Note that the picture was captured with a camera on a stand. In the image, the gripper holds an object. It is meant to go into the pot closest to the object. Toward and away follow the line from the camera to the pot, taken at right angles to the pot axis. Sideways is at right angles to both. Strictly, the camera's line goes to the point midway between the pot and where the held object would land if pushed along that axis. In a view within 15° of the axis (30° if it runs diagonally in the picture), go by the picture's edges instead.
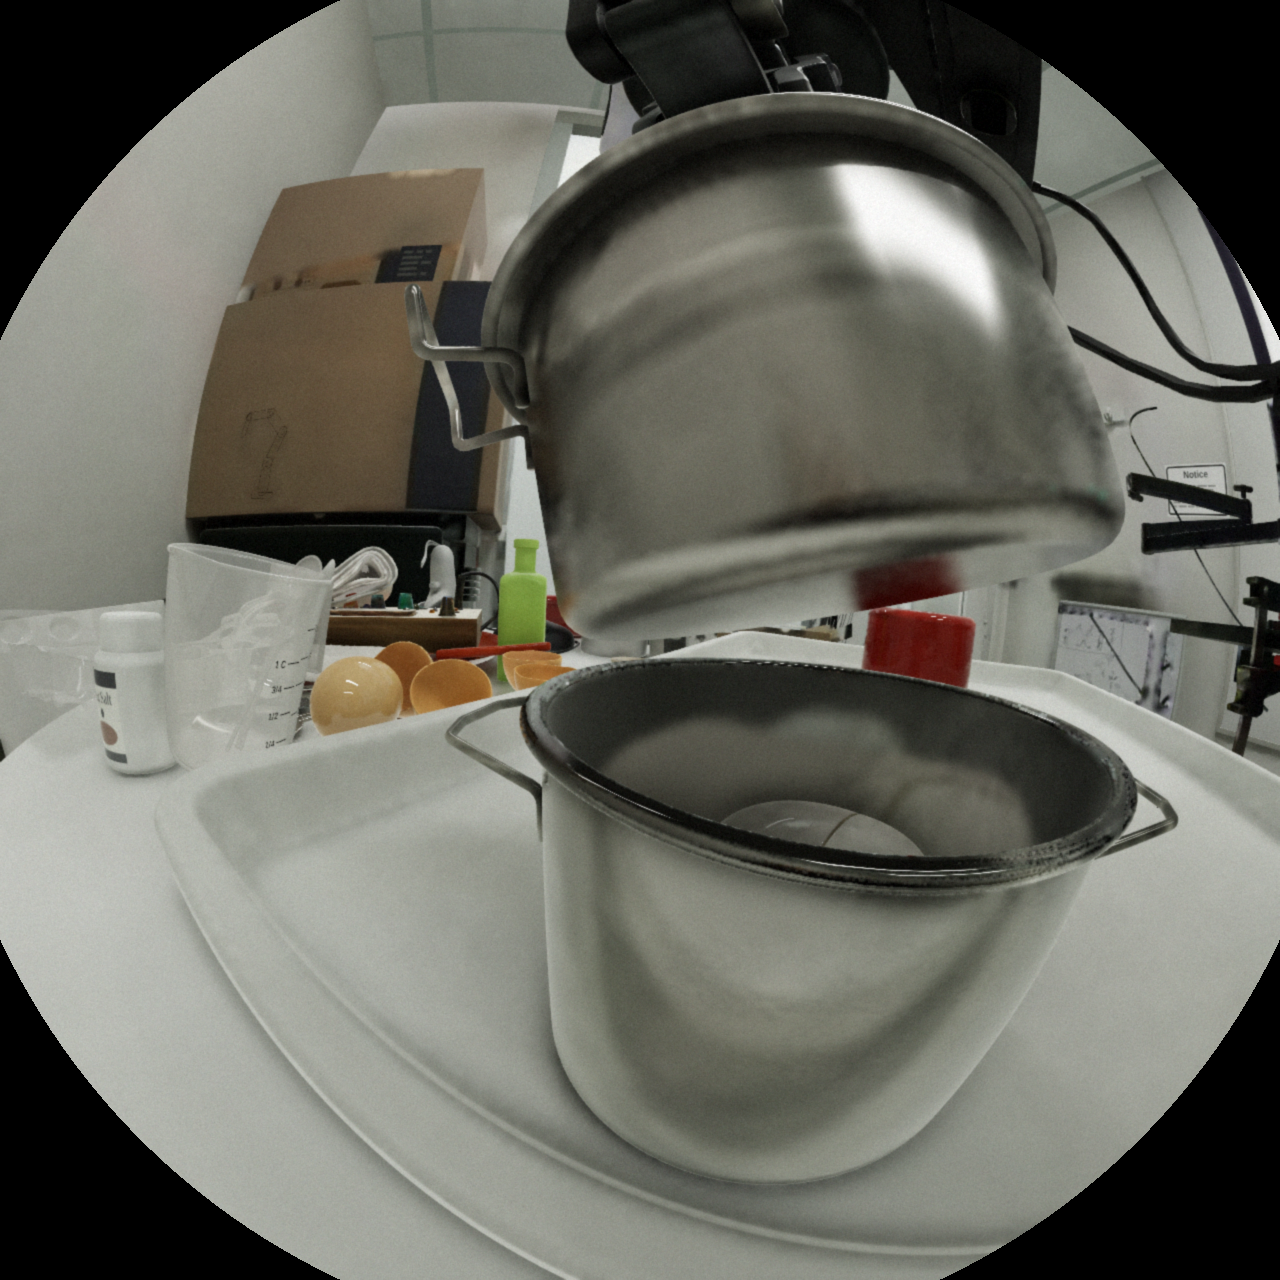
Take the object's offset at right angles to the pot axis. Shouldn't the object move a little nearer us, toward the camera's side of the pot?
No

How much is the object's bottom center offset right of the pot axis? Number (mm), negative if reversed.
0

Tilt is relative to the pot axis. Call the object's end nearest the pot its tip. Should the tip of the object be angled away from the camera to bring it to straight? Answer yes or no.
yes

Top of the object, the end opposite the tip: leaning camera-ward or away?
Away

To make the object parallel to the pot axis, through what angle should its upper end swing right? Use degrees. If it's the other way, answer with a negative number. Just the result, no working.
15.4

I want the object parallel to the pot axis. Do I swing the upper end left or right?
Right
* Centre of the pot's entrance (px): x=837, y=708
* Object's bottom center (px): x=851, y=602
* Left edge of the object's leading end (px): x=610, y=644
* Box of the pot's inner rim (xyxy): [546, 659, 1115, 851]
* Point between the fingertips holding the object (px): x=813, y=502
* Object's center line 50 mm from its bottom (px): x=779, y=328
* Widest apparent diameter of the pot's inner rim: 576 px
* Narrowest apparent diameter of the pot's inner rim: 171 px
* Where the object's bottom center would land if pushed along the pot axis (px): x=838, y=711
